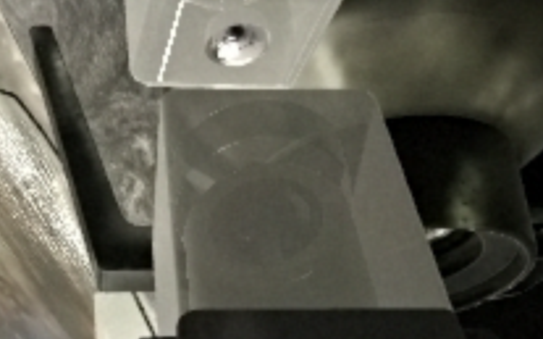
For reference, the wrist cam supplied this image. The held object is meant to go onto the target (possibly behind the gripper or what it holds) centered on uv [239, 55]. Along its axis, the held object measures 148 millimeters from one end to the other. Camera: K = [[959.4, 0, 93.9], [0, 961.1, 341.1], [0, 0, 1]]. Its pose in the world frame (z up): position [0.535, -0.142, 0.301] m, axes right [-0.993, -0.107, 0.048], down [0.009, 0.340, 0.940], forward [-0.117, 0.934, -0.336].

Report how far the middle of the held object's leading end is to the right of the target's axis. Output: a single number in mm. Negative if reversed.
0.7

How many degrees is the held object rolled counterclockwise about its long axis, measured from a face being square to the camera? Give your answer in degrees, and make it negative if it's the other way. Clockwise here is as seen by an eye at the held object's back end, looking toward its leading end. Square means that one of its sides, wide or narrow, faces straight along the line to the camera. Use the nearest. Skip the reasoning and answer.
-15

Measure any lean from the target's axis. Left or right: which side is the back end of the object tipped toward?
Right

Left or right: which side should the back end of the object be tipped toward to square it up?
Left

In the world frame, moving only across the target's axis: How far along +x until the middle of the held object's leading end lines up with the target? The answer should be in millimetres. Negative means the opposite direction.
0.5

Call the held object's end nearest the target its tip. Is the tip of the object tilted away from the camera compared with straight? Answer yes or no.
yes

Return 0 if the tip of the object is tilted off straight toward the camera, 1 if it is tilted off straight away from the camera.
1

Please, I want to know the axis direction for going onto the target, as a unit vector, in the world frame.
[0.00, 0.00, -1.00]

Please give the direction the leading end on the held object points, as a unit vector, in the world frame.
[-0.09, 0.39, -0.92]

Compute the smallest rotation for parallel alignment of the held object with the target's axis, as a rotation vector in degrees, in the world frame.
[-23, -5, 0]

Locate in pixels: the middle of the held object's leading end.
(256, 175)

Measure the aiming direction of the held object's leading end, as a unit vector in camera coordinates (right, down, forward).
[0.00, -0.73, 0.68]

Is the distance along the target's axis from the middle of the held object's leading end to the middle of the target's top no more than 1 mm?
no

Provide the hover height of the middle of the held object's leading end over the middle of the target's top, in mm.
33.5 mm

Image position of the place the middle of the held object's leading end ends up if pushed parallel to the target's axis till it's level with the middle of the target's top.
(241, 54)
